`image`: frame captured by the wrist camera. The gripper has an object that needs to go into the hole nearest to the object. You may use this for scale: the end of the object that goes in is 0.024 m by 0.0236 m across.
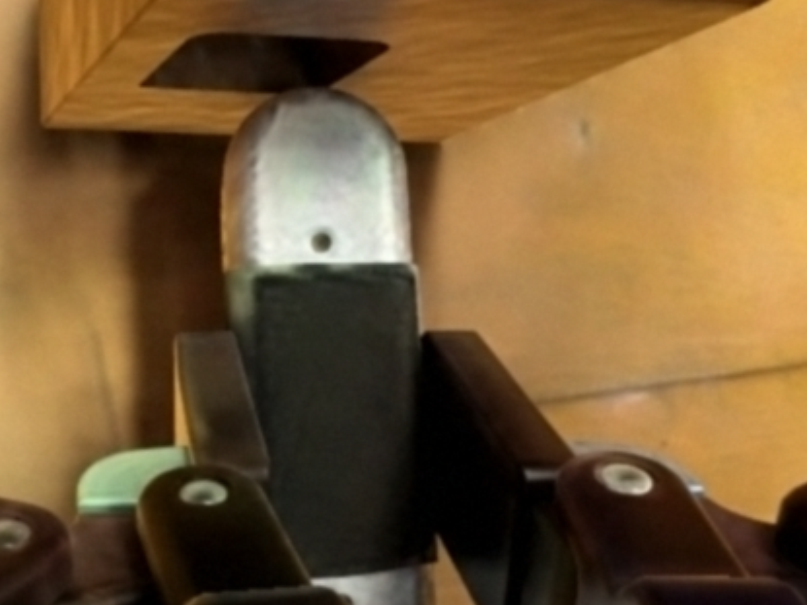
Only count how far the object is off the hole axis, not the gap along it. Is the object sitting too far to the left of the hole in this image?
No
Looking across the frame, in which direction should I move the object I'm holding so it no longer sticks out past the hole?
To the left.
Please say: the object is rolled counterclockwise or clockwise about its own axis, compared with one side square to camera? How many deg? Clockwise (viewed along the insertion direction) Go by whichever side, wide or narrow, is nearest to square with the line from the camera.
clockwise, 6°
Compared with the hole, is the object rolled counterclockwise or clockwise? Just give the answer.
counterclockwise
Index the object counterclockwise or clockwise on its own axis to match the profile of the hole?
clockwise
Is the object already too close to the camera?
No
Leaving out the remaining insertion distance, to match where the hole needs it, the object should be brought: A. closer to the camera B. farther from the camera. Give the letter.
A
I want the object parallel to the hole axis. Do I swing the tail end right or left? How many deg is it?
left, 1°
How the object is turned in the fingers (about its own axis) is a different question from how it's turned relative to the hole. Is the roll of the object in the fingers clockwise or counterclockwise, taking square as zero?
counterclockwise
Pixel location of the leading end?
(304, 109)
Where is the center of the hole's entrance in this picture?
(261, 66)
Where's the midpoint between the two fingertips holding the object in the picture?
(323, 400)
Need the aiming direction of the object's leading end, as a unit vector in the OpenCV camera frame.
[-0.03, -0.98, 0.18]
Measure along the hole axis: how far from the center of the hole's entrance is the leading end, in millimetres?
2.1 mm
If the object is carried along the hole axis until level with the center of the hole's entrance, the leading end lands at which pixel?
(304, 94)
